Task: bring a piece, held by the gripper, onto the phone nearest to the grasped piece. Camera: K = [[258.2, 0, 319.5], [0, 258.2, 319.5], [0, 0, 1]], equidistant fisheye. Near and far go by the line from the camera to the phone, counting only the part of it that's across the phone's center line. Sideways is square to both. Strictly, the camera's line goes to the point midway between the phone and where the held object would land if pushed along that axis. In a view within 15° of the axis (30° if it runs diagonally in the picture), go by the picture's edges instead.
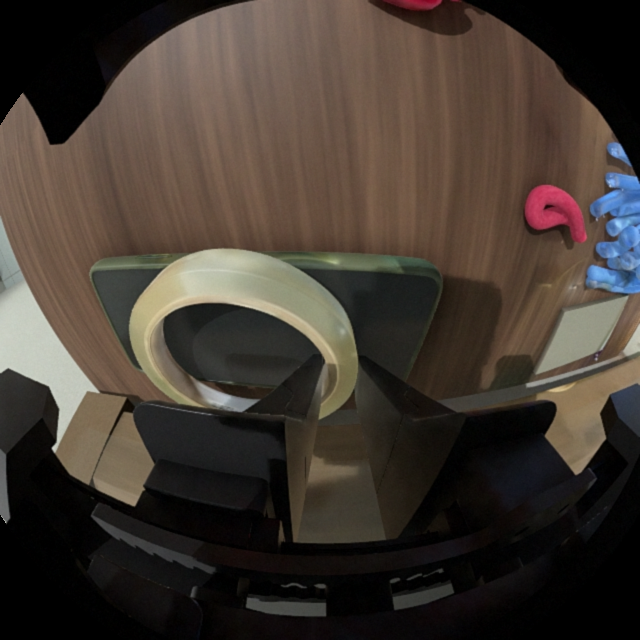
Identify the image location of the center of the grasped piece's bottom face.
[239, 351]
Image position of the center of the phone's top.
[244, 338]
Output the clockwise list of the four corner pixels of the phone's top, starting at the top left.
[84, 267], [449, 272], [402, 394], [135, 374]
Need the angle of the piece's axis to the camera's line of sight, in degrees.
49
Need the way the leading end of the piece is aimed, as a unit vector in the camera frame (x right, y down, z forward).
[0.00, -0.63, 0.78]
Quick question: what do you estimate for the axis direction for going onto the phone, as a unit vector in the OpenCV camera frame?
[0.01, -0.62, 0.79]
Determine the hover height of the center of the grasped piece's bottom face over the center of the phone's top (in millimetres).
3.0
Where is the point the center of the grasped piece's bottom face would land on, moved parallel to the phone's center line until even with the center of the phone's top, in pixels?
[241, 347]
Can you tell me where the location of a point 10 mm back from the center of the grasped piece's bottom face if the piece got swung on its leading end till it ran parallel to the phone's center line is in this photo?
[234, 368]
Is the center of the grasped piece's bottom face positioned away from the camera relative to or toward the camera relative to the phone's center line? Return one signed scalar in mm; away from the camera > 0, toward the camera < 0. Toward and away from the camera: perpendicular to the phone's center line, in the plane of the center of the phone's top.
5.9
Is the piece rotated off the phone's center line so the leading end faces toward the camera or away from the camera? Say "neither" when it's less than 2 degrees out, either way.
neither
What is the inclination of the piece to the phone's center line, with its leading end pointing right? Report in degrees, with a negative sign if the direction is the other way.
-1
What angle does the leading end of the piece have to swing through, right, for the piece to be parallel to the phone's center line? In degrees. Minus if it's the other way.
1
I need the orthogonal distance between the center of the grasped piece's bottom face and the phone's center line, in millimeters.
5.9
